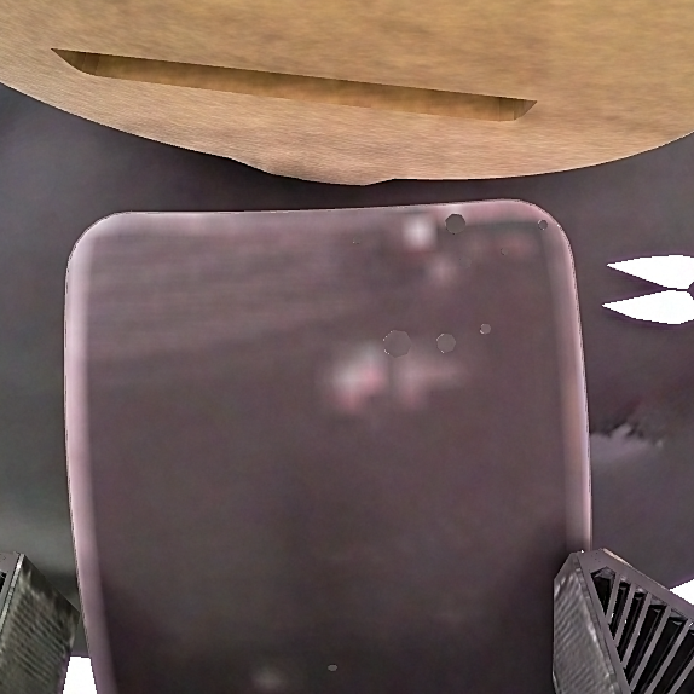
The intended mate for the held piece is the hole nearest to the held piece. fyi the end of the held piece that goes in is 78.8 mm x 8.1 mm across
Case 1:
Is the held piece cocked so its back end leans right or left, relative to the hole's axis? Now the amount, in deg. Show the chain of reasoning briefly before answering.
Leading end at [316, 214]
50 mm back along its center line: [330, 528]
If it were straight, that would be at [277, 516]
The difference has a component of 51.5 px right
At about 6.59 px/mm, that's 51.5 / 6.59 = 7.8 mm
Its back end leans asin(7.8 / 50) = 9° that way, so its leading end points left
Answer: right, 9°
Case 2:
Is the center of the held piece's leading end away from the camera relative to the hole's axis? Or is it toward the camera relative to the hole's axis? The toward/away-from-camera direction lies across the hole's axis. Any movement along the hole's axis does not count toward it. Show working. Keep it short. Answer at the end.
Leading end at [316, 214], hole at [281, 86]
Gap along the axis ≈ 20.8 mm
Pushed straight in, it lands at [333, 88]
Its miss has a component of 6.0 px toward the camera
Scale that way ≈ 1.88 px/mm
Offset = 6.0 / 1.88 = 3.2 mm
Answer: toward
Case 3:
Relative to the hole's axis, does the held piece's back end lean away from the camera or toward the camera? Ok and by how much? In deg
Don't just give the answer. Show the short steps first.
If it were straight, the held piece would be seen about 84° from end-on
It's seen about 79° from end-on
Its back end leans 84 - 79 = 5° toward the camera, so its leading end points away from the camera
Answer: toward, 5°
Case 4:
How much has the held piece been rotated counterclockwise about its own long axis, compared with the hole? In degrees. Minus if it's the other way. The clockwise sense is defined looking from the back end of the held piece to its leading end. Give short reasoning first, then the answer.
Across its leading end, its midline runs from [109, 214] to [525, 201]
Matched to the hole, that would run from [112, 216] to [528, 199]
So it's rolled about 2° clockwise
Answer: -2
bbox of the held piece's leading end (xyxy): [103, 196, 534, 220]
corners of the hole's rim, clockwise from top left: [49, 47], [538, 100], [516, 123], [80, 74]
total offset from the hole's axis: 9.2 mm
